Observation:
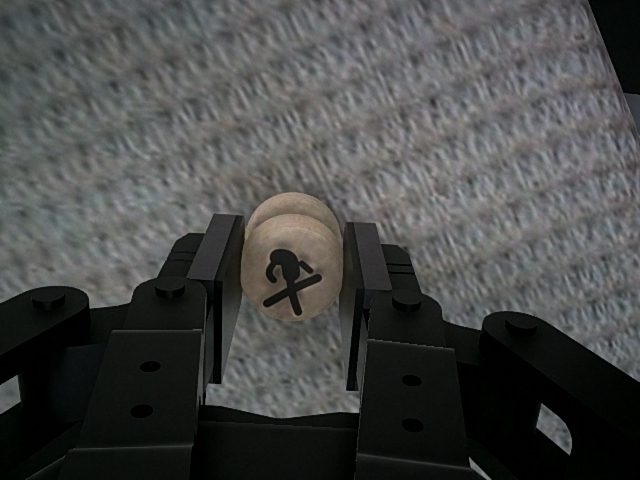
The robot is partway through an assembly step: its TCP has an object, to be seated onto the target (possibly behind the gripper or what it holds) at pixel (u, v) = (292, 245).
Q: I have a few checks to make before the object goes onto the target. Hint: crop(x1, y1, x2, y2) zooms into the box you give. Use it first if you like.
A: crop(220, 160, 380, 320)
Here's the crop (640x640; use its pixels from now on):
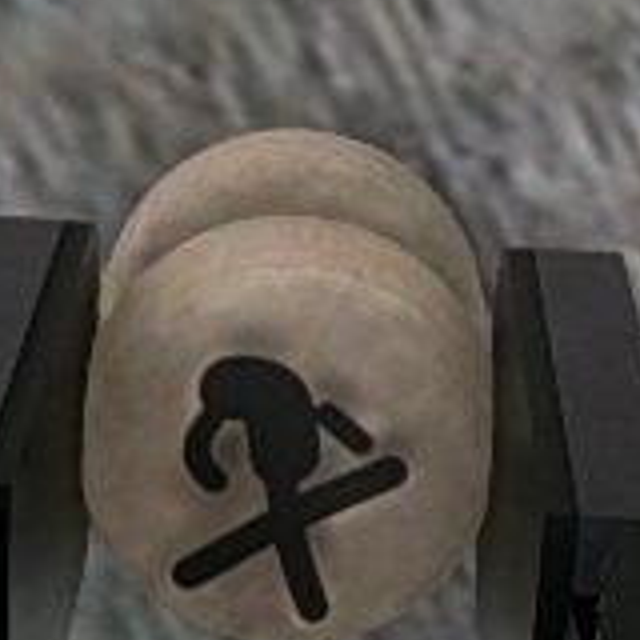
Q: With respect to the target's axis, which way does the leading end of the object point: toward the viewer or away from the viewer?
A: Toward
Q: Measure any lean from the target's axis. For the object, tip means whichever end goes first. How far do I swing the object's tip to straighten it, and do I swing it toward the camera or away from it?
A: 7.3°, away from the camera
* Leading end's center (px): [292, 393]
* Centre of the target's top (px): [290, 341]
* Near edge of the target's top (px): [304, 159]
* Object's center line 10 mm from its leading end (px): [286, 464]
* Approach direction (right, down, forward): [-0.02, -0.26, 0.97]
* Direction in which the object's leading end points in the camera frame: [-0.01, -0.38, 0.92]
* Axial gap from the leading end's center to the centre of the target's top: 10.3 mm
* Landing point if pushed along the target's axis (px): [295, 347]
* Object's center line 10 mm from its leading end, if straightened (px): [288, 443]
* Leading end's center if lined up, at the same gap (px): [286, 387]
